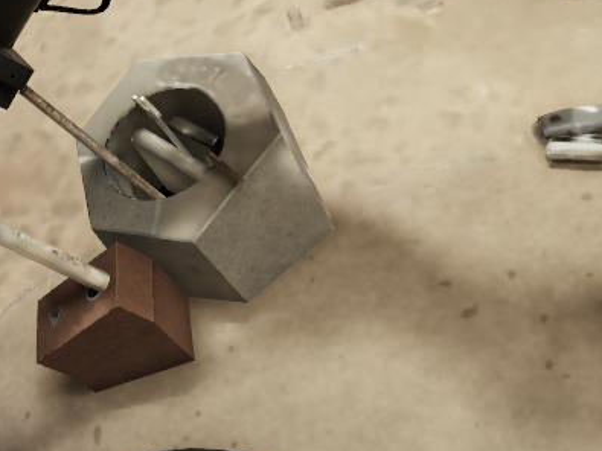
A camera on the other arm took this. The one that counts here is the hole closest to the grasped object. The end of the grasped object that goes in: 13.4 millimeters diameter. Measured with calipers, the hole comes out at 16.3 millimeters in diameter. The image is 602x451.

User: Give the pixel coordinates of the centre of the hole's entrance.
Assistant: (94, 286)
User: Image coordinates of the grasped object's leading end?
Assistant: (103, 282)
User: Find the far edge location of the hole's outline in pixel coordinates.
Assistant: (89, 283)
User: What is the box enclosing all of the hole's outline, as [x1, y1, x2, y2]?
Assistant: [87, 275, 102, 298]
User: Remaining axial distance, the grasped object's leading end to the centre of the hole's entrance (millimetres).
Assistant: 1.0 mm
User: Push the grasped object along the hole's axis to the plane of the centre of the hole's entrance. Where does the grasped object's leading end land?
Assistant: (104, 283)
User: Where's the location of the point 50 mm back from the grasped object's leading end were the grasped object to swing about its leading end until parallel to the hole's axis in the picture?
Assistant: (44, 255)
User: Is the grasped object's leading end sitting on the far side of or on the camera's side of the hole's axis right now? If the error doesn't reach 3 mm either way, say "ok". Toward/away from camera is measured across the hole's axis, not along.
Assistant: camera's side
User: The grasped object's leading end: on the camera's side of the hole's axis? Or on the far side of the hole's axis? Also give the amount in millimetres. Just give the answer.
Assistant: camera's side, 9.3 mm
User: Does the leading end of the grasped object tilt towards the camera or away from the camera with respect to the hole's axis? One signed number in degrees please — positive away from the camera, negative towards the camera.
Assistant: 0
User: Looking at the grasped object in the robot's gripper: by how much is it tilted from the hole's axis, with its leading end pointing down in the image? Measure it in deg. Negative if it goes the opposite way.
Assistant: 1
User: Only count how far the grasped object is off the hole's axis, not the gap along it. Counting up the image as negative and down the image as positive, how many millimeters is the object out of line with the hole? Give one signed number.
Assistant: -4.7 mm
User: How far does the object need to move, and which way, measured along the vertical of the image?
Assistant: 4.7 mm toward the bottom
